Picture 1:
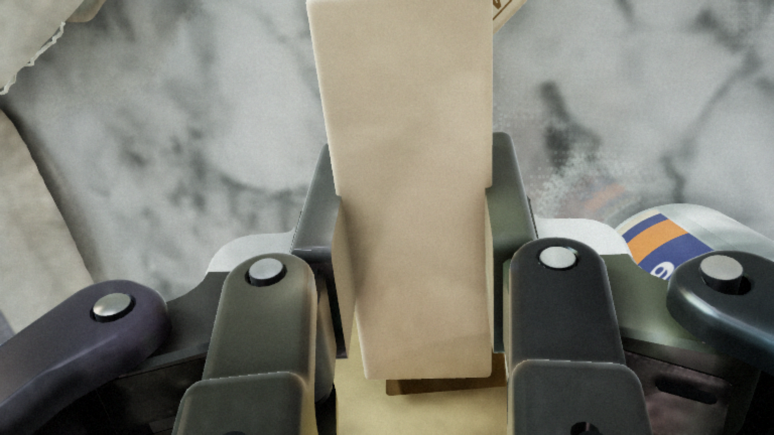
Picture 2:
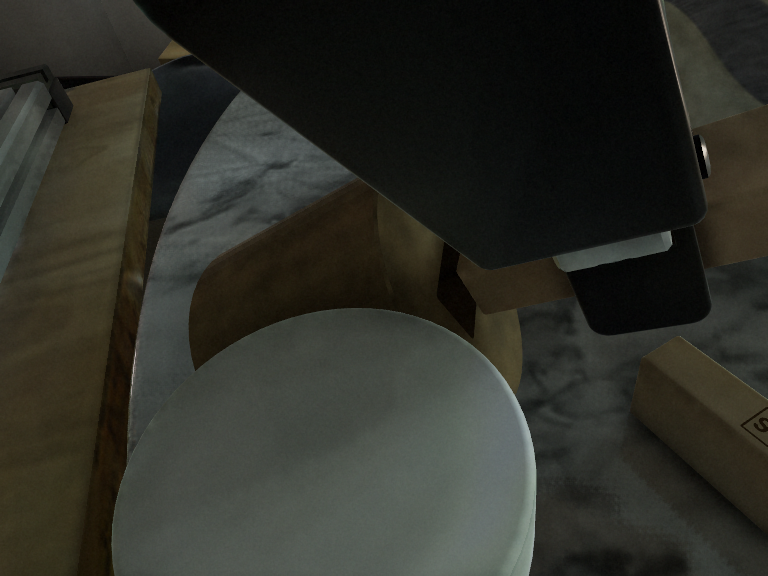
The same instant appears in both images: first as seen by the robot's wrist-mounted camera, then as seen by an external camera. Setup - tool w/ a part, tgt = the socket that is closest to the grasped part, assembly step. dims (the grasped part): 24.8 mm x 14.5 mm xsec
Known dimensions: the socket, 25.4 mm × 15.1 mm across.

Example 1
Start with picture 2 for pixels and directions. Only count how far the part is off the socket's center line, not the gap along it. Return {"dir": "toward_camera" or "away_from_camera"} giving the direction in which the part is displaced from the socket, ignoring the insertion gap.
{"dir": "away_from_camera"}
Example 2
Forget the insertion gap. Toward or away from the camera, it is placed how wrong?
Too far away from the camera
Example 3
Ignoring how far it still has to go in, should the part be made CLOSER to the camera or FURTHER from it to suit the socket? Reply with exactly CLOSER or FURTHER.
CLOSER
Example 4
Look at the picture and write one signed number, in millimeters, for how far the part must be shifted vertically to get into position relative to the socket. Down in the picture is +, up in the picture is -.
+3 mm
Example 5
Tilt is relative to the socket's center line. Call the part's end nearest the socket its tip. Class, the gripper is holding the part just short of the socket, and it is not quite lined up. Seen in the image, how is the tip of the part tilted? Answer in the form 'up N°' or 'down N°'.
up 7°
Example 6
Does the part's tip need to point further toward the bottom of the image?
Yes
